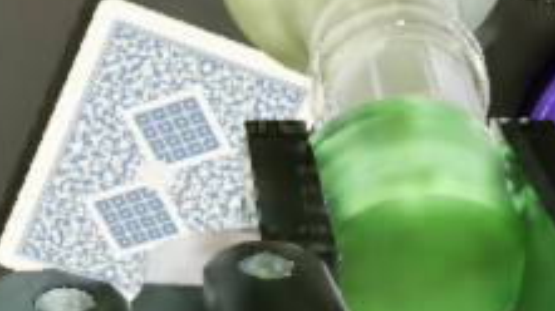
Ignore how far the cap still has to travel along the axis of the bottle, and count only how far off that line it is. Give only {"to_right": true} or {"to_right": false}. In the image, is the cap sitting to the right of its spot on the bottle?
{"to_right": false}

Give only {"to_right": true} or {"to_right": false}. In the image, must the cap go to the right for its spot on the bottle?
{"to_right": true}

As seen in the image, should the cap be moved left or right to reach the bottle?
Right

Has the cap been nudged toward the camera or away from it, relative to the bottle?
Toward it

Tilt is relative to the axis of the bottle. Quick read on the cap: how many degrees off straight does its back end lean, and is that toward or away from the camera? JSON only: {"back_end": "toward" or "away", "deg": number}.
{"back_end": "away", "deg": 8}

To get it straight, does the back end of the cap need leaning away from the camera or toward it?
Toward the camera

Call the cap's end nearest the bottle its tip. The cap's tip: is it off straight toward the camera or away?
Toward, by 8°.
